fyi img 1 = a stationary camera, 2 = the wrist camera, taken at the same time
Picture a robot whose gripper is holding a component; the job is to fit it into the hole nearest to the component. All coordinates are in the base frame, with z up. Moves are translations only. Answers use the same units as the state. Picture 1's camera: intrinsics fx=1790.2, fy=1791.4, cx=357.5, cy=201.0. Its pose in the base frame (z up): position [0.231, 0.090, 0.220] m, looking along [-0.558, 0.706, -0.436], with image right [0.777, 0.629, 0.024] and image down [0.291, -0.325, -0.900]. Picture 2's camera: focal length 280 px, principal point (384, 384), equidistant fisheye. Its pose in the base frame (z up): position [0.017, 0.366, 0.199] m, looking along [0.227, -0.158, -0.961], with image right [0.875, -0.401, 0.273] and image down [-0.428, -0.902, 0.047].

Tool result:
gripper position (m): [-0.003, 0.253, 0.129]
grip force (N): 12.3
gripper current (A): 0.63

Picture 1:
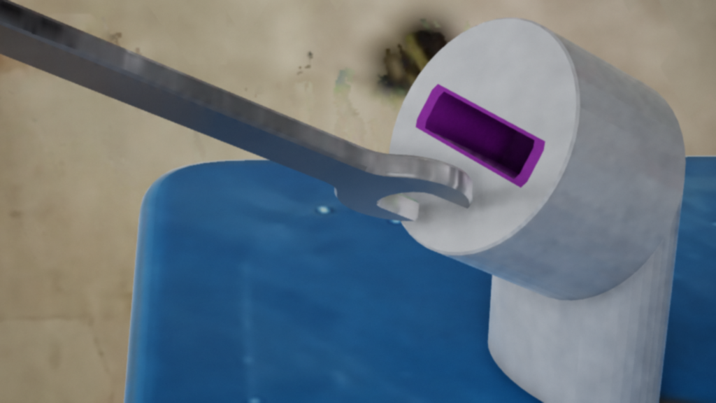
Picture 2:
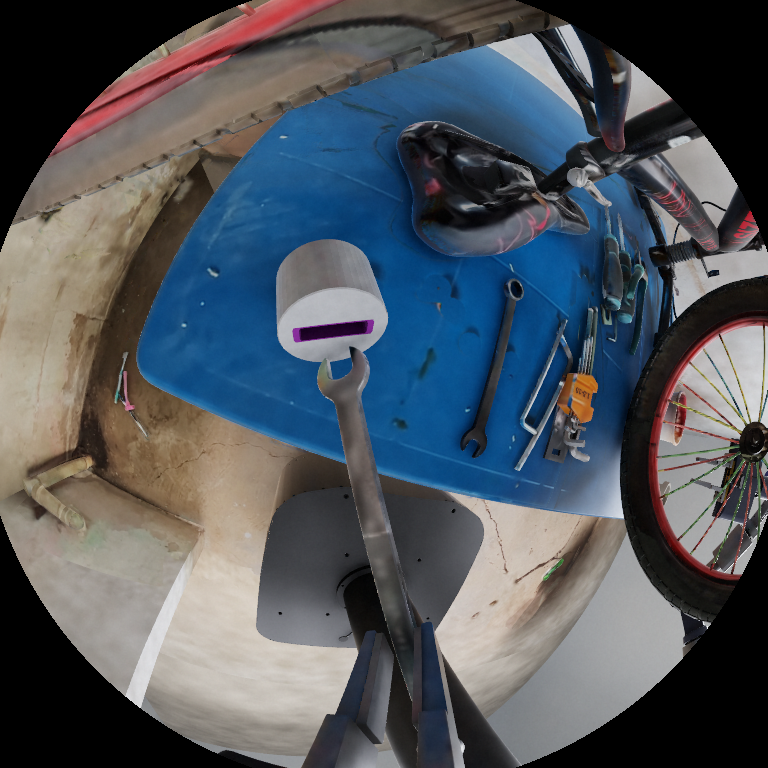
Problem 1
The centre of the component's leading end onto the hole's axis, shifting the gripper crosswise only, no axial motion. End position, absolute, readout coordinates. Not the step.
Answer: [-0.003, 0.262, 0.143]
